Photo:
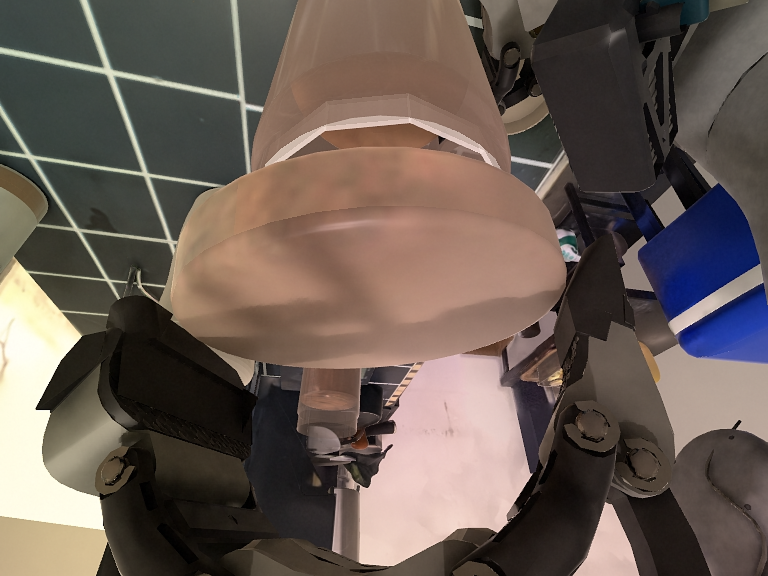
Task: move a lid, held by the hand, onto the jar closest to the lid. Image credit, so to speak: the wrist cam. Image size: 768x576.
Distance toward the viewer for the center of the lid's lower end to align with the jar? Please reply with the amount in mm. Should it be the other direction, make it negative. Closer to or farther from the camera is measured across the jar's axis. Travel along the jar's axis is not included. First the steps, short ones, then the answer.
Leading end at (371, 273), jar at (384, 237)
Gap along the axis ≈ 29.2 mm
Pushed straight on, it lands at (371, 208)
Its miss has a component of 28.6 px toward the viewer
Scale that way ≈ 1.92 px/mm
Offset = 28.6 / 1.92 = 14.9 mm
So: -14.9
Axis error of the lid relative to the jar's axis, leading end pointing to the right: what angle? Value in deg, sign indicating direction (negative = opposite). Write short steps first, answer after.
Leading end at (371, 273)
10 mm back along its center line: (373, 302)
If it were straight, that would be at (371, 299)
The difference has a component of 2.1 px to the right
At about 3.33 px/mm, that's 2.1 / 3.33 = 0.6 mm
Its rear end leans asin(0.6 / 10) = 3° that way, so its leading end points to the left
So: -3
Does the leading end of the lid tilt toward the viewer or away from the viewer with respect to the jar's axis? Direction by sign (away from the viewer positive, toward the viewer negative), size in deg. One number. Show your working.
If it were straight, the lid would be seen about 52° from end-on
It's seen about 62° from end-on
Its rear end leans 62 - 52 = 10° away from the viewer, so its leading end points toward the viewer
So: -10
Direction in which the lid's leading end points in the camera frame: [-0.08, -0.90, 0.42]
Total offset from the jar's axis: 15.6 mm
